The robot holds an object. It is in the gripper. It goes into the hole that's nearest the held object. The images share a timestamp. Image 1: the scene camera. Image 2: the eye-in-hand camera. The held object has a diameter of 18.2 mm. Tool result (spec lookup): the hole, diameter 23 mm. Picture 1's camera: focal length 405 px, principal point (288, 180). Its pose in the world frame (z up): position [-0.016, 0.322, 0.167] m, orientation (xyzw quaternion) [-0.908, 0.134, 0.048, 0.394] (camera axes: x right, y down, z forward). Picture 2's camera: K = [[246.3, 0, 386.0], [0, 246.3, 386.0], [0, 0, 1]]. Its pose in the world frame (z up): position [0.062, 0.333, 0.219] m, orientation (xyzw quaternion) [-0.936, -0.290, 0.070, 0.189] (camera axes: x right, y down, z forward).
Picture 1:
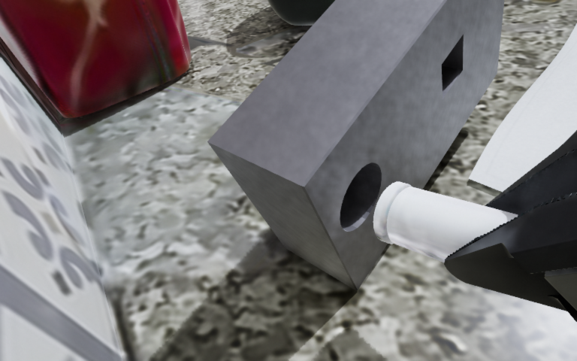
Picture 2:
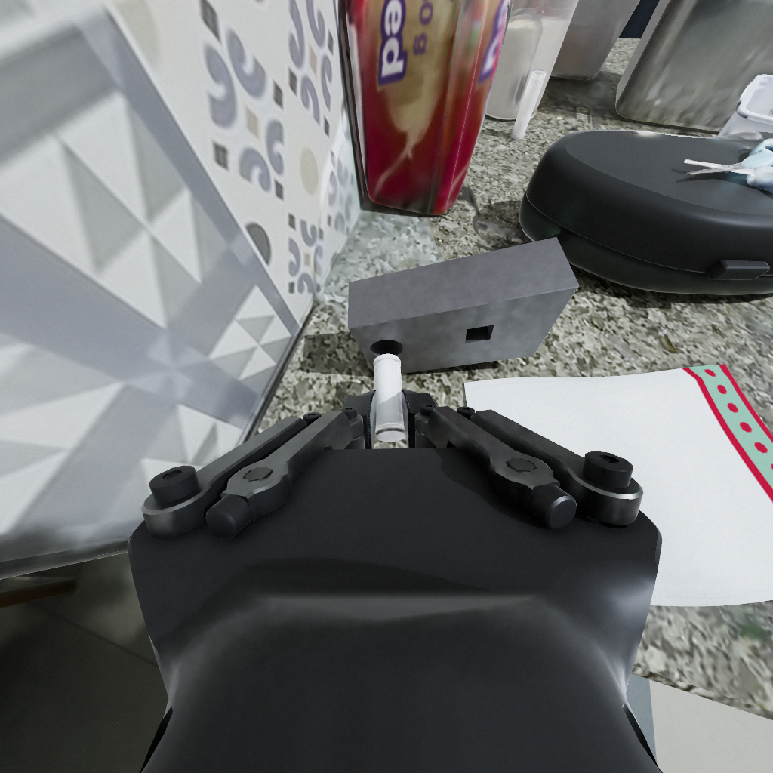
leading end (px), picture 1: (389, 211)
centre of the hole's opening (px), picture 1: (361, 197)
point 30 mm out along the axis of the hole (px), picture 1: (456, 239)
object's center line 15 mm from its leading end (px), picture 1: (437, 226)
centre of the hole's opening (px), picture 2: (386, 349)
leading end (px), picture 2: (387, 362)
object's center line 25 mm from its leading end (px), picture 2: (388, 393)
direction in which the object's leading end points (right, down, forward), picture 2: [-0.04, -0.84, 0.54]
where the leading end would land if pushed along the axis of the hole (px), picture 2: (386, 349)
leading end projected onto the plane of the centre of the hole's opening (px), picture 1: (361, 198)
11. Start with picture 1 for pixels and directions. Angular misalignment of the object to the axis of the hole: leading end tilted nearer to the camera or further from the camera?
further
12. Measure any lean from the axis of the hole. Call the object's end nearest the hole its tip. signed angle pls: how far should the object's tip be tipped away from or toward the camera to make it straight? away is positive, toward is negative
-8°
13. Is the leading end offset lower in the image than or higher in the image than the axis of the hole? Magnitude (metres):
0.0003 m lower
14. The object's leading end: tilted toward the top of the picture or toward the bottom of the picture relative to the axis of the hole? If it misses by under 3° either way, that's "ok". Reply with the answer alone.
down
